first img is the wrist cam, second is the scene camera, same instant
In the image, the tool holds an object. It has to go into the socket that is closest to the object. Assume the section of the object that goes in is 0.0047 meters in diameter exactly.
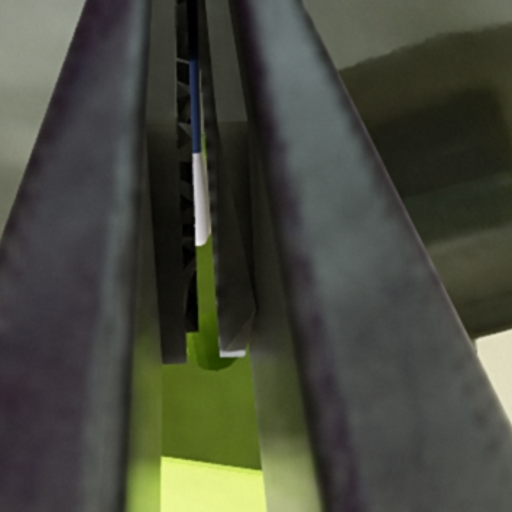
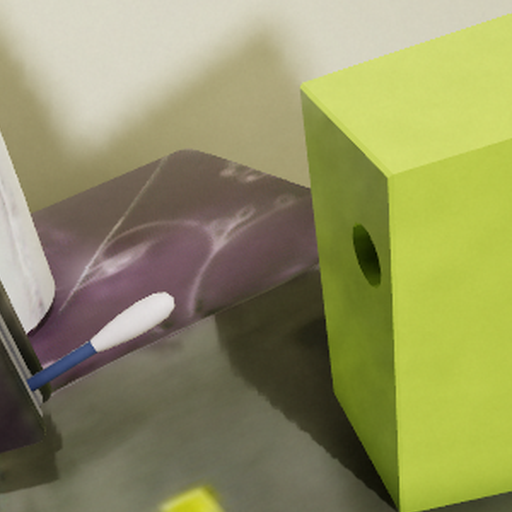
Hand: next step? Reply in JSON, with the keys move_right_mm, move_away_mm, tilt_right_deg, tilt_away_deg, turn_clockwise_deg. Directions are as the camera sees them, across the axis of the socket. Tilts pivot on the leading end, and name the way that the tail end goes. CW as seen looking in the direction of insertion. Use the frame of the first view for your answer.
{"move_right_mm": 0.1, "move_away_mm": 2.2, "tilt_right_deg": -7, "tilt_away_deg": -20, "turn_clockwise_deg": 0}
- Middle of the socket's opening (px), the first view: (214, 339)
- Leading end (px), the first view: (197, 244)
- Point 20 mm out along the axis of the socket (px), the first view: (202, 267)
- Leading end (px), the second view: (173, 297)
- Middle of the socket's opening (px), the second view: (366, 255)
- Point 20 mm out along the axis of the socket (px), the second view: (232, 293)
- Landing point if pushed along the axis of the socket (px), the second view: (364, 242)
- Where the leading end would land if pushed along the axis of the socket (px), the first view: (215, 352)
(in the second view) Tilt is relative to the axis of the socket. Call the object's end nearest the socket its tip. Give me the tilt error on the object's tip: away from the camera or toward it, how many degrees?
Toward the camera, 14°
